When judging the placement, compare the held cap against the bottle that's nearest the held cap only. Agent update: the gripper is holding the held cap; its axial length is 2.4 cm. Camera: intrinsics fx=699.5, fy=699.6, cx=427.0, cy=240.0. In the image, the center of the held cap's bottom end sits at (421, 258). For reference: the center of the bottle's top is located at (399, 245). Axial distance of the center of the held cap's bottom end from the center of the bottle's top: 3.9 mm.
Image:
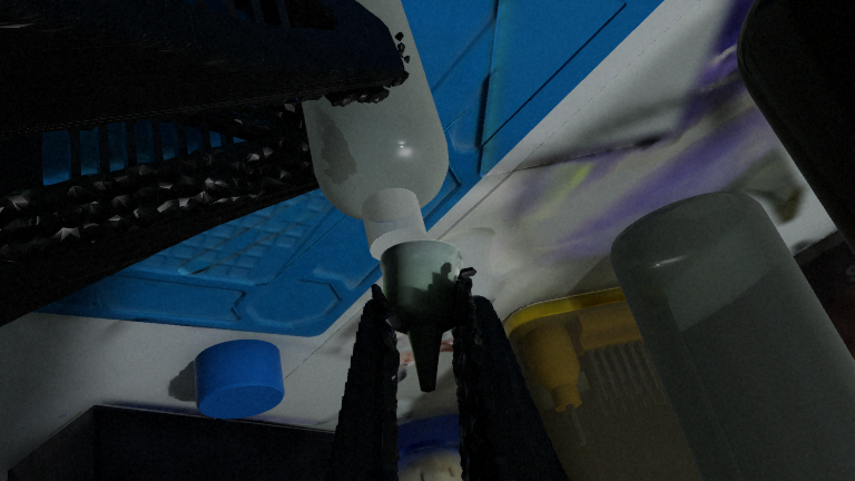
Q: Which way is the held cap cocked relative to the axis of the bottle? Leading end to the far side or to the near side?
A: near side
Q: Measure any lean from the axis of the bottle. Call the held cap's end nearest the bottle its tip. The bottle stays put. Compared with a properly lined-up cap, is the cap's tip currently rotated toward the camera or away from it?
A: The tip is rotated 5° toward the camera.
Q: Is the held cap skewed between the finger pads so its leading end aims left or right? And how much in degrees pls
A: 0 degrees
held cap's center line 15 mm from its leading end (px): (425, 338)
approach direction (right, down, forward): [-0.22, -0.82, 0.53]
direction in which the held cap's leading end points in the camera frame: [-0.06, -0.89, 0.45]
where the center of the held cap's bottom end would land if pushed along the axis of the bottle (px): (416, 240)
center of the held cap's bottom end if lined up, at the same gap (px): (403, 263)
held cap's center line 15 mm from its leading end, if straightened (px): (440, 332)
